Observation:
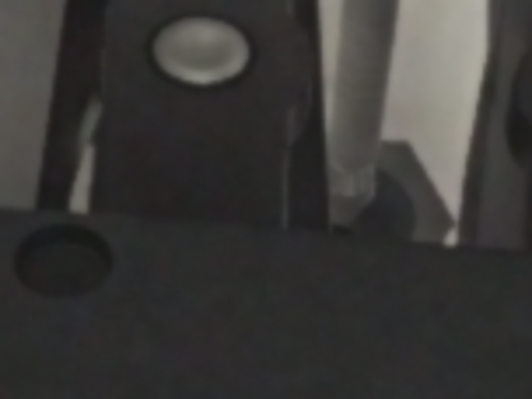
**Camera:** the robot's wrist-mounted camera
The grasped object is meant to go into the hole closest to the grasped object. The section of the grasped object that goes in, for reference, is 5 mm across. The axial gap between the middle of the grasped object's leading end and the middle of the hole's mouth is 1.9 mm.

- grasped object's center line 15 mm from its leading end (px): [357, 106]
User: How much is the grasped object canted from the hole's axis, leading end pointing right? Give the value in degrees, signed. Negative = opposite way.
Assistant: 6
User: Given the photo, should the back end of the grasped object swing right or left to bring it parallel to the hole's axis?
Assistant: right
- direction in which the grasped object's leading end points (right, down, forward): [-0.13, 0.72, 0.68]
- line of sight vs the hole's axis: 19 degrees
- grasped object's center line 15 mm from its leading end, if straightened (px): [375, 167]
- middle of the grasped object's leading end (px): [344, 214]
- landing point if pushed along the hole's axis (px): [340, 219]
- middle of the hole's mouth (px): [363, 217]
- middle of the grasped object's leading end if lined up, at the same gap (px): [367, 212]
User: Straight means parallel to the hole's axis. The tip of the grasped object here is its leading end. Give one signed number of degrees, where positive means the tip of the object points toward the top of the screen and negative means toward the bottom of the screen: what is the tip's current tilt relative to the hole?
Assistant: -24
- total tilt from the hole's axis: 25 degrees
